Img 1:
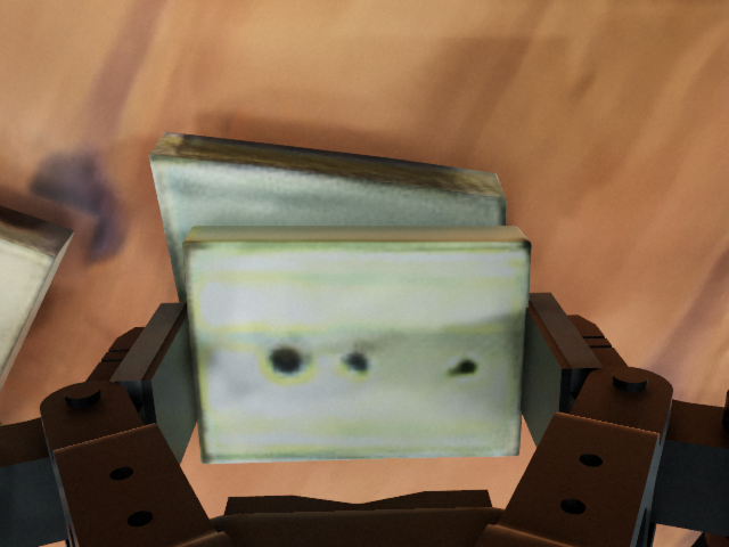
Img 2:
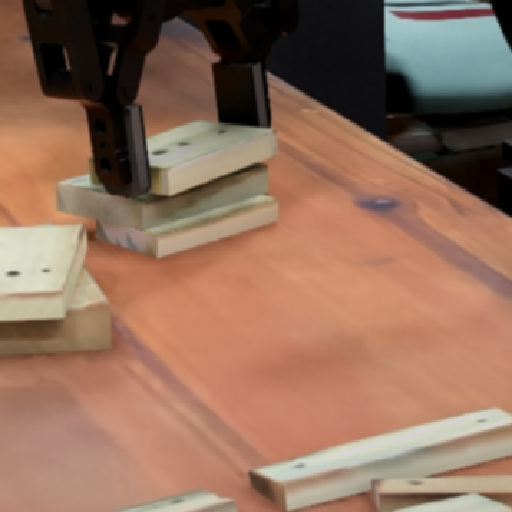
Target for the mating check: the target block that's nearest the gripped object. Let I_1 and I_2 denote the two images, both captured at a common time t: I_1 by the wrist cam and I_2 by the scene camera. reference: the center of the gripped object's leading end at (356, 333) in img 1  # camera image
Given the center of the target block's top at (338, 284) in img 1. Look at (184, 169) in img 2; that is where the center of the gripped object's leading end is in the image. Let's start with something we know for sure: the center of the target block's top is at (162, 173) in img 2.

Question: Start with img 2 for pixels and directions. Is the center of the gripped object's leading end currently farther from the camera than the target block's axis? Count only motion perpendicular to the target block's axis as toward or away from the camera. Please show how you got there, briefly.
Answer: Img 2: leading end at (184, 169), target block at (162, 173)
Img 1: leading end at (356, 333), target block at (338, 284)
Let g be the gap along the axis, d the offset away from img 2's camera, and s the offset to the right in img 2
s ≈ 9.5 mm
In img 2 it looks 1.0 mm out along the axis: 0.96 g + 0.29 d = 1.0
In img 1 it looks 10.1 mm out along the axis: 0.43 g - 0.66 d + 0.62 s = 10.1
Solving: g = 2.5 mm, d = -4.8 mm
So: no
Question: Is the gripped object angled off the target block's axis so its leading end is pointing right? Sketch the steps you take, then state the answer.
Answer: Leading end at (184, 169)
10 mm back along its center line: (182, 146)
If it were straight, that would be at (183, 146)
The difference has a component of 1.6 px left
At about 2.42 px/mm, that's 1.6 / 2.42 = 0.7 mm
Its rear end leans asin(0.7 / 10) = 4° that way, so its leading end points right
So: yes
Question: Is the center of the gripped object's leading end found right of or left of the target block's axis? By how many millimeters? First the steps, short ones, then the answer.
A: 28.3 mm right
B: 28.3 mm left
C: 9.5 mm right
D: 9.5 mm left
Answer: Leading end at (184, 169), target block at (162, 173)
Gap along the axis ≈ 2.5 mm
Pushed straight on, it lands at (185, 175)
Its miss has a component of 22.8 px right
Scale that way ≈ 2.41 px/mm
Offset = 22.8 / 2.41 = 9.5 mm
So: C
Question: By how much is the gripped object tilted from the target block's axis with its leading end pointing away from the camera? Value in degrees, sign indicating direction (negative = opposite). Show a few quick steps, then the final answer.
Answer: If it were straight, the gripped object would be seen about 73° from end-on
It's seen about 75° from end-on
Its rear end leans 75 - 73 = 2° farther from the camera, so its leading end points closer to the camera
So: -2
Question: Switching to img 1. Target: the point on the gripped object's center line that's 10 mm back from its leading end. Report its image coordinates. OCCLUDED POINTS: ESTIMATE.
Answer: (356, 354)
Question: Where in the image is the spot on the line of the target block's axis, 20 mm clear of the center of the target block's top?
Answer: (338, 331)
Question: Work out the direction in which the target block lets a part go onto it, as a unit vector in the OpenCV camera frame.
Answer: [-0.03, -0.41, 0.91]
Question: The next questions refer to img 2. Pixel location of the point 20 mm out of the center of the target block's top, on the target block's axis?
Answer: (159, 127)
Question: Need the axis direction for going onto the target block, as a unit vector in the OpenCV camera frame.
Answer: [0.06, 0.94, 0.35]
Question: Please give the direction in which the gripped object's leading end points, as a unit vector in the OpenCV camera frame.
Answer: [0.13, 0.94, 0.31]
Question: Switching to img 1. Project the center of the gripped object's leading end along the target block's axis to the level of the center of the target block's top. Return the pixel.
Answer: (355, 327)
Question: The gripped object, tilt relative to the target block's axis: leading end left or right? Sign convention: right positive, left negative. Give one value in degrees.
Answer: 1
